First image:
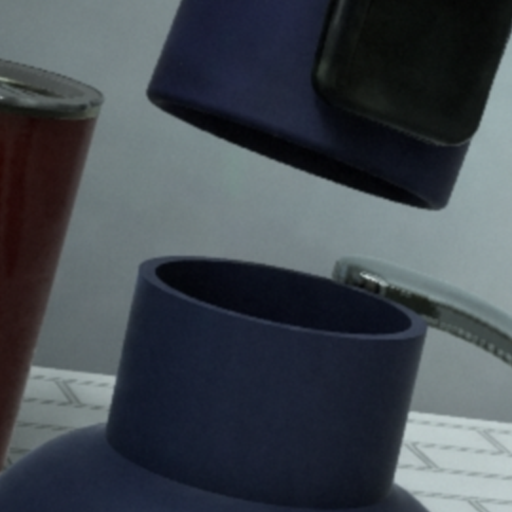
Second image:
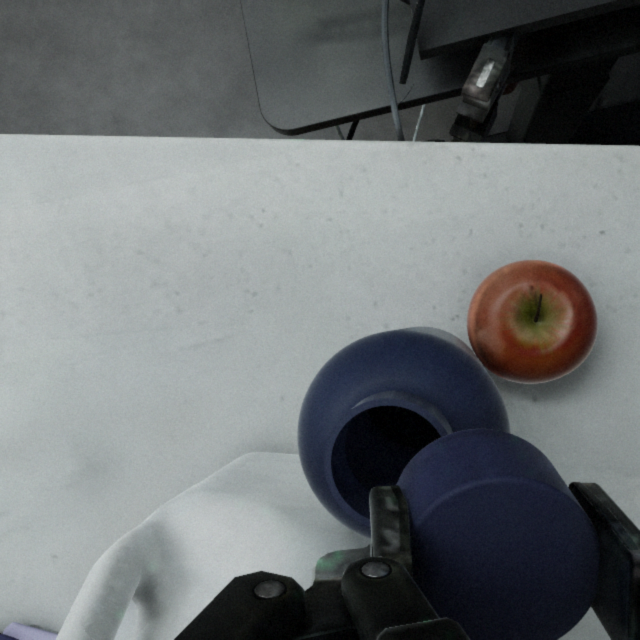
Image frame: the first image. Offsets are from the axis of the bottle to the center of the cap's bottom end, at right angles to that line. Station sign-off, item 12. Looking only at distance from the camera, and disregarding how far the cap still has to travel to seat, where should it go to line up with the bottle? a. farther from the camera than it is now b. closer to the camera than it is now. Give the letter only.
b
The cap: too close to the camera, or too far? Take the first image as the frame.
Too far
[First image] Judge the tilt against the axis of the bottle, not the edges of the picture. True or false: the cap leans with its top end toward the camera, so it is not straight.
False
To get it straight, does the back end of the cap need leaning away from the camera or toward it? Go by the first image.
Toward the camera
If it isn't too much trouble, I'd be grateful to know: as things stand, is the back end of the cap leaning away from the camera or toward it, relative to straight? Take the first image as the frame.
Away
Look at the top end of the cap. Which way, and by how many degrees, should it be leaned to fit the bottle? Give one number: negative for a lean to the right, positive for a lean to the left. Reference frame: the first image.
+9°
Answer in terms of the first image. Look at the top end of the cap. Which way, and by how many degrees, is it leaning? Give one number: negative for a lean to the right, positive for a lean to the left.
-9°
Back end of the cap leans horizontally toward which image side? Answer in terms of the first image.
Right
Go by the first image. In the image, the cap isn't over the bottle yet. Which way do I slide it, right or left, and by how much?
Right, 2.5 mm
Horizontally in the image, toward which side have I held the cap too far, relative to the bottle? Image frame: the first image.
The left.
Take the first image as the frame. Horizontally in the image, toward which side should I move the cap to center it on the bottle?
The right.
